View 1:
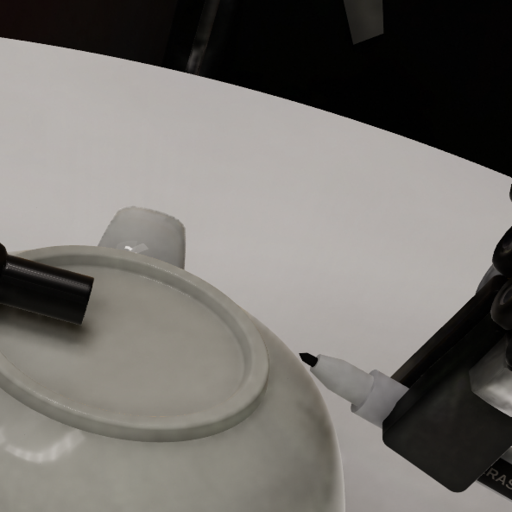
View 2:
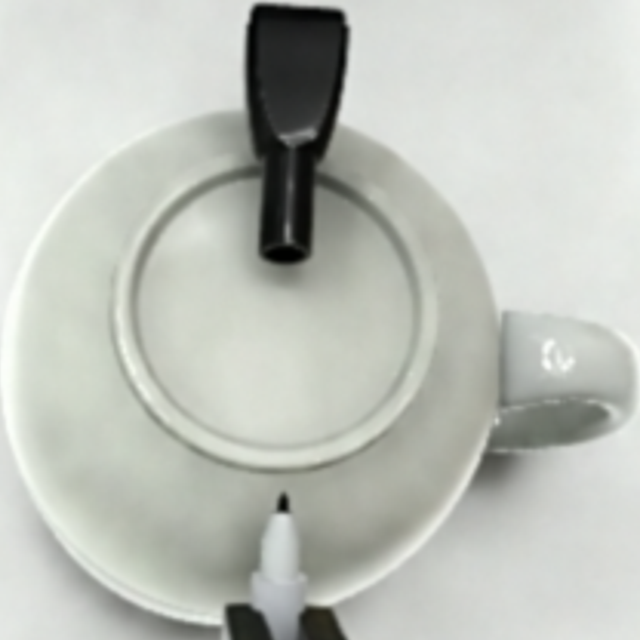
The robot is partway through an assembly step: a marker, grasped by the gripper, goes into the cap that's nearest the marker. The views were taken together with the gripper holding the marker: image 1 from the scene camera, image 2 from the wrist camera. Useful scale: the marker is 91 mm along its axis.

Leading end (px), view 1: [298, 353]
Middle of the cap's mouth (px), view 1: [88, 301]
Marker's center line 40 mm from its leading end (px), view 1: [461, 446]
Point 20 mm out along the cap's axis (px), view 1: [182, 327]
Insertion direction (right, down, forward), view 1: [-0.96, -0.26, 0.02]
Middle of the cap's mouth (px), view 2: [284, 254]
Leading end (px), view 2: [283, 490]
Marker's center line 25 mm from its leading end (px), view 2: [276, 622]
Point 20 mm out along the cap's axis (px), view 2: [279, 359]
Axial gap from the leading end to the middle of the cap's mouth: 44.2 mm
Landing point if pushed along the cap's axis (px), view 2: [295, 255]
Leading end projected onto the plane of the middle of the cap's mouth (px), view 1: [89, 296]

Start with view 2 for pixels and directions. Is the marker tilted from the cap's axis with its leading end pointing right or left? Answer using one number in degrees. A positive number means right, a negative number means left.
0.2

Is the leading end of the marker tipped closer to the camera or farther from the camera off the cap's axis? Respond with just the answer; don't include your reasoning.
Closer

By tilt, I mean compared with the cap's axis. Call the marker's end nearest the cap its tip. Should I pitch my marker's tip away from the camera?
Yes.
